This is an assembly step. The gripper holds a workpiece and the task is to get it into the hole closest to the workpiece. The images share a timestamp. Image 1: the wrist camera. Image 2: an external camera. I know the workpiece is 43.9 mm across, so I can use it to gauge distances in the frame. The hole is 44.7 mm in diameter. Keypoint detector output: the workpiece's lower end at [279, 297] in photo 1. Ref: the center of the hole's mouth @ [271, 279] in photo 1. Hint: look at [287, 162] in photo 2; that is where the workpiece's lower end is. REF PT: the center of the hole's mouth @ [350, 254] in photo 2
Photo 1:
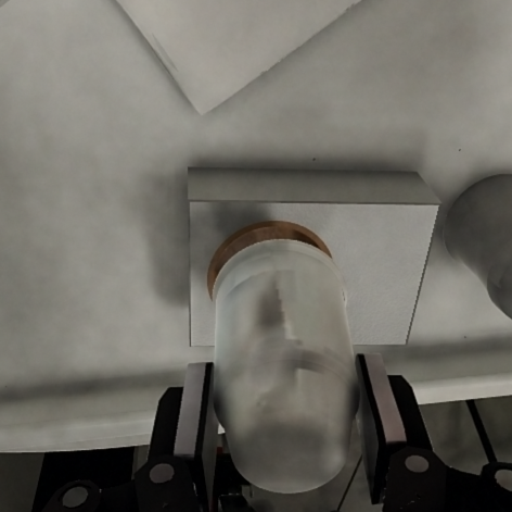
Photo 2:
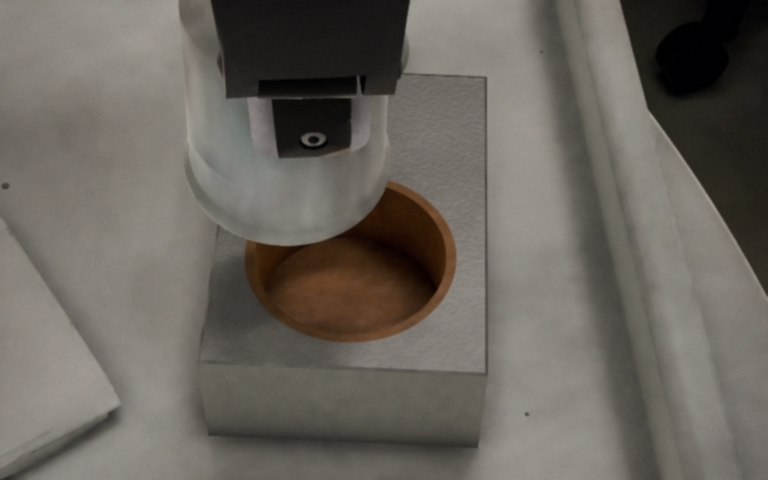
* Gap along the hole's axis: 0.0339 m
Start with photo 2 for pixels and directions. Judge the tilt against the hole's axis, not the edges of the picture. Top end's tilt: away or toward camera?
toward
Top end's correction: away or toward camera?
away
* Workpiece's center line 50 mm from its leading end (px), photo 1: [286, 402]
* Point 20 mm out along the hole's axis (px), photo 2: [350, 199]
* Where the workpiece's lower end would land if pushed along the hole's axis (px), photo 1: [268, 248]
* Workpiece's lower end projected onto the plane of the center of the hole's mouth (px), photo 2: [293, 258]
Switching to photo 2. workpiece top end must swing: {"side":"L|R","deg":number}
{"side":"L","deg":1.5}
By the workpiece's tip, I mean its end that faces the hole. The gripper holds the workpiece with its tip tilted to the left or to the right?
The tip is tilted to the left.
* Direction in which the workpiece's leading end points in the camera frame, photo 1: [-0.01, -0.62, 0.78]
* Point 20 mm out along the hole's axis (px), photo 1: [277, 308]
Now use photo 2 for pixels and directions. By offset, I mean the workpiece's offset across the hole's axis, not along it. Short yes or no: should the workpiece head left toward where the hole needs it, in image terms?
No
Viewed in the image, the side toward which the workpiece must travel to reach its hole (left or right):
Right
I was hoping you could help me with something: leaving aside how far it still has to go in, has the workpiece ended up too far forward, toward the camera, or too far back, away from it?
forward
